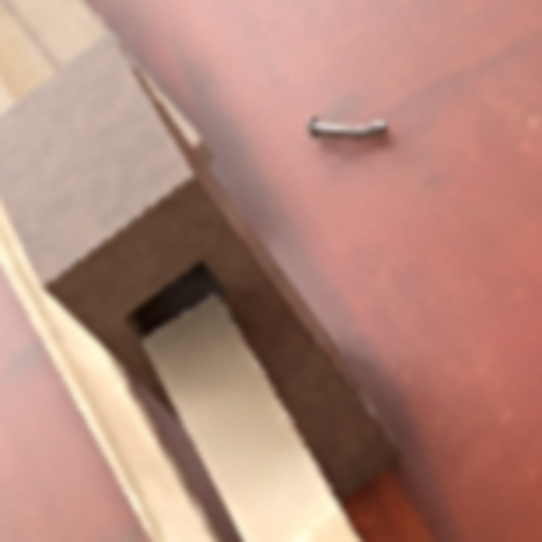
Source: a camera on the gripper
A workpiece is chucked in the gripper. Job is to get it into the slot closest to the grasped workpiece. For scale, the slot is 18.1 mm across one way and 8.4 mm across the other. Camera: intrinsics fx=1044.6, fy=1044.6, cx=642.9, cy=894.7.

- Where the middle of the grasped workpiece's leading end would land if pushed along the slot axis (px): [184, 324]
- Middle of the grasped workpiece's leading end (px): [186, 327]

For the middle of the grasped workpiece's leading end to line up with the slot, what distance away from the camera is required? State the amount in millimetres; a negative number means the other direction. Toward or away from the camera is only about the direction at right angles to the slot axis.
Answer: -3.7
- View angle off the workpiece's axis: 38°

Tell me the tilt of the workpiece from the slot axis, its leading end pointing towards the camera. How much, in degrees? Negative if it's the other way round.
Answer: +1
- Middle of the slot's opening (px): [177, 306]
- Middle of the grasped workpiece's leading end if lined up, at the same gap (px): [178, 309]

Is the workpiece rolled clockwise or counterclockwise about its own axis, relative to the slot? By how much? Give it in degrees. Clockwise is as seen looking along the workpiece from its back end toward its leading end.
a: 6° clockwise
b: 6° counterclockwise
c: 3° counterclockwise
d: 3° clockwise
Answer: a

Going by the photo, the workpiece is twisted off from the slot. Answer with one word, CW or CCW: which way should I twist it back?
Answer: CCW
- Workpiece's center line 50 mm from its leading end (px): [291, 520]
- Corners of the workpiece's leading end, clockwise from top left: [137, 336], [215, 291], [233, 319], [158, 362]
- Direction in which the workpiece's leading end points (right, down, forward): [-0.49, -0.82, 0.30]
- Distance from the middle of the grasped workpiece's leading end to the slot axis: 3.7 mm
